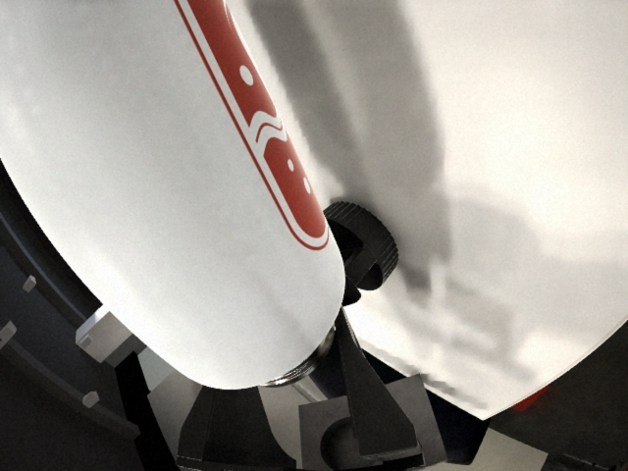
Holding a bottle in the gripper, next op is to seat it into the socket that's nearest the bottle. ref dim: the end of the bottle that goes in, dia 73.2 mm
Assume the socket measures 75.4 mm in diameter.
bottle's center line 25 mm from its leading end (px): (259, 309)
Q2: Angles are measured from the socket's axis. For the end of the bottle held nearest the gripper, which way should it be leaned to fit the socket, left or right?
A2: right
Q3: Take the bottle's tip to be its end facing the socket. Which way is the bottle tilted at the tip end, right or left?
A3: Right
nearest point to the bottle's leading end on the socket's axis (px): (243, 369)
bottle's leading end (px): (283, 338)
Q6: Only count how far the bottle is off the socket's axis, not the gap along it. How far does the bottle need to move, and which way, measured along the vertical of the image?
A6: 16.4 mm toward the bottom
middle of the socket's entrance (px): (350, 444)
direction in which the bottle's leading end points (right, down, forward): [0.37, 0.77, 0.52]
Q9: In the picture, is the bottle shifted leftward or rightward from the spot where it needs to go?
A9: It's shifted rightward.
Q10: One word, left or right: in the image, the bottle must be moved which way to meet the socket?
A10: left
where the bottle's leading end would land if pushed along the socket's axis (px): (367, 429)
